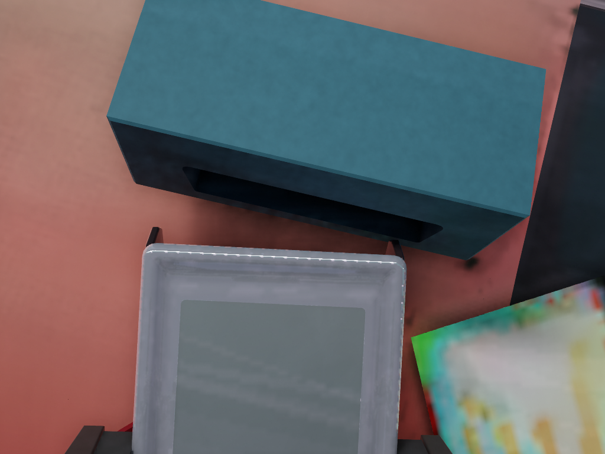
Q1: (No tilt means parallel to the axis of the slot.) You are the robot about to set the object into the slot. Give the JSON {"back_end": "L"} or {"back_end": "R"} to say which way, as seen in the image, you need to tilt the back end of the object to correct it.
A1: {"back_end": "L"}
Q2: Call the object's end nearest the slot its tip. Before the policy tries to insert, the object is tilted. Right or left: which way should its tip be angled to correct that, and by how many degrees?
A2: Right, 10 degrees
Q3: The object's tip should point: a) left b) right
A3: b
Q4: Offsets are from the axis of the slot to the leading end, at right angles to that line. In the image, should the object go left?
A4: No
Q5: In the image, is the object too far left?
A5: Yes
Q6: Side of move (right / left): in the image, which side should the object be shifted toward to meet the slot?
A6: Right
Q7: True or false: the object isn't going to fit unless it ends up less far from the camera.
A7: True
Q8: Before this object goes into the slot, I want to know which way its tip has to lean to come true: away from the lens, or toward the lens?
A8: Away from the lens
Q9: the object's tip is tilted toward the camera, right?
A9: yes
